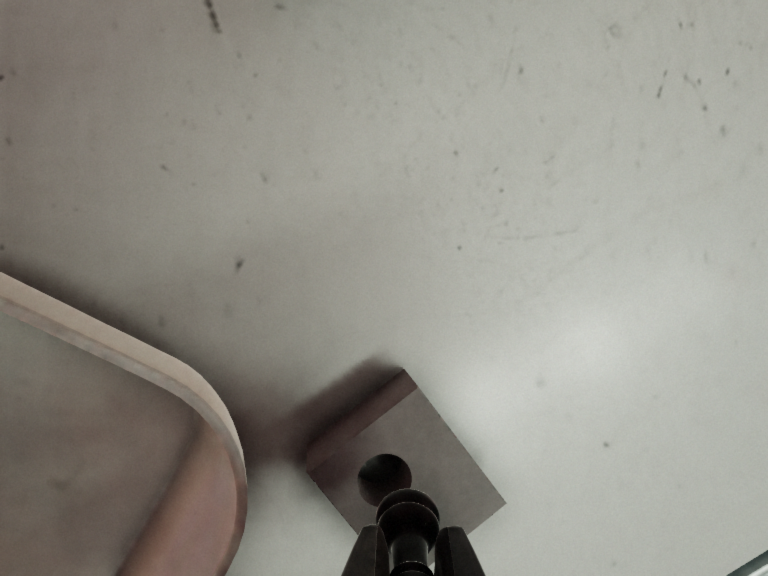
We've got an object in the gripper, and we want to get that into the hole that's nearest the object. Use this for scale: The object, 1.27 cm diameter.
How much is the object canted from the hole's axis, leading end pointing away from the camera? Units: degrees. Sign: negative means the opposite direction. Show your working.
Leading end at (407, 514)
10 mm back along its center line: (409, 551)
If it were straight, that would be at (417, 542)
The difference has a component of 6.7 px away from the camera
At about 5.14 px/mm, that's 6.7 / 5.14 = 1.3 mm
Its tail end leans asin(1.3 / 10) = 7° that way, so its leading end points towards the camera
=> -7
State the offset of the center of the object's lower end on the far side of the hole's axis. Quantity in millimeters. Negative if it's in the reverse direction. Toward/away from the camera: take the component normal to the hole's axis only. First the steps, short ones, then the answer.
Leading end at (407, 514), hole at (384, 480)
Gap along the axis ≈ 21.8 mm
Pushed straight in, it lands at (390, 469)
Its miss has a component of 7.9 px towards the camera
Scale that way ≈ 3.94 px/mm
Offset = 7.9 / 3.94 = 2.0 mm
=> -2.0
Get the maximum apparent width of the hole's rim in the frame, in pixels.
56
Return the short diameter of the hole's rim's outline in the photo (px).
52
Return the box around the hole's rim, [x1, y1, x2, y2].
[357, 453, 411, 507]
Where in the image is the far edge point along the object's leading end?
(416, 540)
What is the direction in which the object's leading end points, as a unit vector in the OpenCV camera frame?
[0.00, -0.26, 0.97]
